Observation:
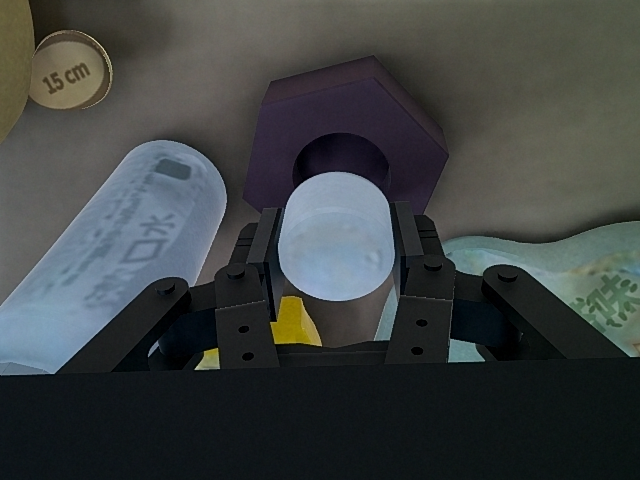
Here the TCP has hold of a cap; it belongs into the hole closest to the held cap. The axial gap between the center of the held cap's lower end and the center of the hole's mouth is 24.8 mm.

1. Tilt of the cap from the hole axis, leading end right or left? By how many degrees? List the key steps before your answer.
Leading end at [337, 217]
20 mm back along its center line: [336, 250]
If it were straight, that would be at [334, 250]
The difference has a component of 1.1 px right
At about 3.08 px/mm, that's 1.1 / 3.08 = 0.4 mm
Its back end leans asin(0.4 / 20) = 1° that way, so its leading end points left
Answer: 1 deg left
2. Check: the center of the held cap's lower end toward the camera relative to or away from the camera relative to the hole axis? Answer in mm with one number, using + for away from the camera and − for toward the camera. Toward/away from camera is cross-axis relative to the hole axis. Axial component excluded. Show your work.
Leading end at [337, 217], hole at [341, 178]
Gap along the axis ≈ 24.8 mm
Pushed straight in, it lands at [340, 182]
Its miss has a component of 3.9 px away from the camera
Scale that way ≈ 2.24 px/mm
Offset = 3.9 / 2.24 = 1.7 mm
Answer: 1.7
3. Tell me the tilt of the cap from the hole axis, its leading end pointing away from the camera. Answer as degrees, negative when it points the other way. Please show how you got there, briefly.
If it were straight, the cap would be seen about 33° from end-on
It's seen about 33° from end-on
Its back end leans 33 - 33 = 0°
Answer: 0
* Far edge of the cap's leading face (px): [334, 259]
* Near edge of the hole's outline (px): [345, 132]
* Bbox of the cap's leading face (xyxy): [285, 170, 390, 259]
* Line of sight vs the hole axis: 29 deg
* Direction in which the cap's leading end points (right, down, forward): [0.06, -0.58, 0.81]
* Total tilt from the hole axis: 1 deg
